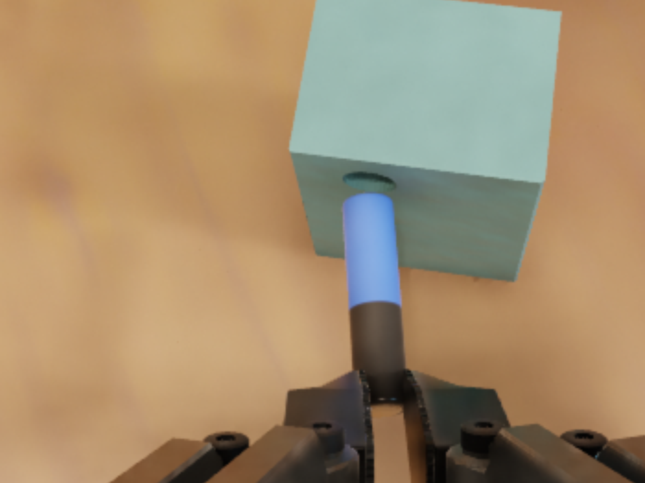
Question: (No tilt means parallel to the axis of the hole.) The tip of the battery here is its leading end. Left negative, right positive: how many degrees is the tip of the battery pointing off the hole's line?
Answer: -11.7°
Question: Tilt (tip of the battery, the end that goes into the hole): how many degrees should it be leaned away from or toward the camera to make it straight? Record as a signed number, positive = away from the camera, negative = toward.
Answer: -7.4°
